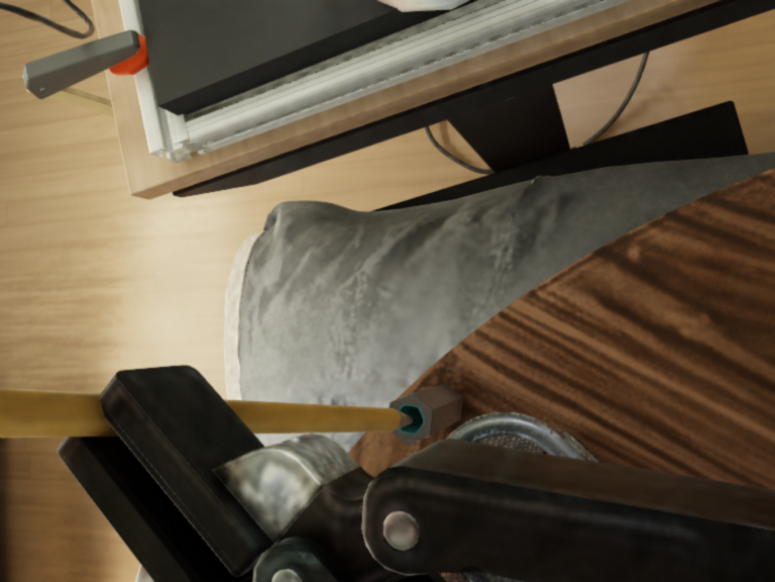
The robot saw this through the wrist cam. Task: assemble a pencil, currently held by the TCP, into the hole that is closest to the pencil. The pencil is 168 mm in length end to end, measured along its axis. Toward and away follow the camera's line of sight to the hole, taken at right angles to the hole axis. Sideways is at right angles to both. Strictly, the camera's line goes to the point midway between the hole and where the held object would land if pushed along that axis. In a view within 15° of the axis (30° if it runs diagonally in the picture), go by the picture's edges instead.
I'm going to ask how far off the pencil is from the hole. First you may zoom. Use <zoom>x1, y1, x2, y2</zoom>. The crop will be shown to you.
<zoom>370, 350, 480, 460</zoom>
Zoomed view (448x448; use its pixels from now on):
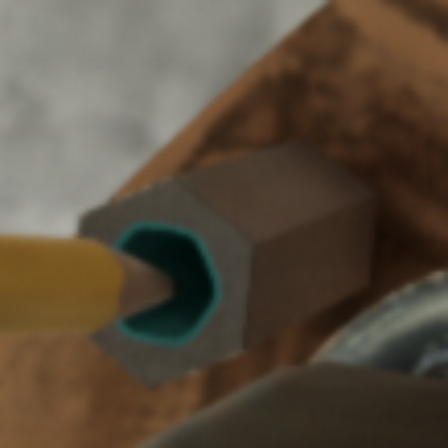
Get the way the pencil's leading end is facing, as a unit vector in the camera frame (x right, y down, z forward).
[0.45, 0.17, 0.88]
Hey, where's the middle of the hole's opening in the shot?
(159,283)
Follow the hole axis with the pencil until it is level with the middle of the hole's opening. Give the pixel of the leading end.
(189,282)
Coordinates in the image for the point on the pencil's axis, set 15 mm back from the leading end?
(95,285)
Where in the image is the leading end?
(177,287)
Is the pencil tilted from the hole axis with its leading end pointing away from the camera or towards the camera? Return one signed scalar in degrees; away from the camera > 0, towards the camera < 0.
-4
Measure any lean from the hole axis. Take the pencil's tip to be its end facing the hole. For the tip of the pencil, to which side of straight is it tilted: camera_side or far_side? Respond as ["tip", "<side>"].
["tip", "camera_side"]
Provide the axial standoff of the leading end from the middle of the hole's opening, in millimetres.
3.4 mm
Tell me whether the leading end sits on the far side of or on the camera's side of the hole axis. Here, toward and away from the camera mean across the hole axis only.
Camera's side
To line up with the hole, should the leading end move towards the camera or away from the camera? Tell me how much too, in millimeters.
Away, 2.4 mm
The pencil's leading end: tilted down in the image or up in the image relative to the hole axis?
Down
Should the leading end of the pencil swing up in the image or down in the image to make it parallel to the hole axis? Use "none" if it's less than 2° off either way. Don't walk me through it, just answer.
Up
